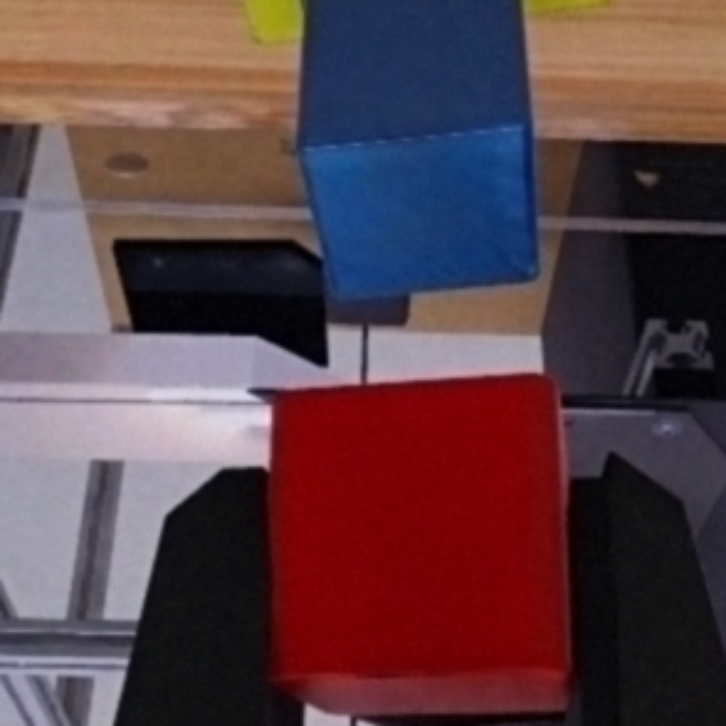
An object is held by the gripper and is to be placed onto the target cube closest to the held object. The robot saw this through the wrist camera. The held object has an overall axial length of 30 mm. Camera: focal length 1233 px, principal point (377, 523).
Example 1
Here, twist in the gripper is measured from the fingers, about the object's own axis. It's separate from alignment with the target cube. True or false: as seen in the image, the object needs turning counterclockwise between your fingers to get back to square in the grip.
False

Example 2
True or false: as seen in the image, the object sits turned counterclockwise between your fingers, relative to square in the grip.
True

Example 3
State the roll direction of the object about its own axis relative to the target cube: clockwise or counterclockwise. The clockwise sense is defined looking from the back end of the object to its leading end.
counterclockwise

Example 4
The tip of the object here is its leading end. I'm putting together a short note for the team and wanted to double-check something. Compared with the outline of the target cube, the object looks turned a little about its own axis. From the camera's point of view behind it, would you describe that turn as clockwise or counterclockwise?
Counterclockwise

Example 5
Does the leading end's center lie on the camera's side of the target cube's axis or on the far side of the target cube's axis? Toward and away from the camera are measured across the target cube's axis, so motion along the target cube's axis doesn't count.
camera's side

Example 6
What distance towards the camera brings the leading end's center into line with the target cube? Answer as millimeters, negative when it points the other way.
-4.8

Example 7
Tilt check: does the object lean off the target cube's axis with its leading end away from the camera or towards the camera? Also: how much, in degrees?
15° towards

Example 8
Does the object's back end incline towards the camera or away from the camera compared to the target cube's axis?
away

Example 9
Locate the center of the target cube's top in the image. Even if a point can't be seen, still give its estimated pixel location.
(424, 221)

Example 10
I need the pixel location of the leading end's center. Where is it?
(428, 427)

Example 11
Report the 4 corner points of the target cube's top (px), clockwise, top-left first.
(291, 146), (534, 121), (541, 286), (332, 304)

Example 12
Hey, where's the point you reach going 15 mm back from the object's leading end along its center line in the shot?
(429, 558)

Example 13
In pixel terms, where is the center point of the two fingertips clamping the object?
(429, 513)

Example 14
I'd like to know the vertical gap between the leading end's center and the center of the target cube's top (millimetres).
36.1

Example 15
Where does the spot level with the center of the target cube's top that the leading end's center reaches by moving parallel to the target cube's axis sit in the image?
(425, 193)
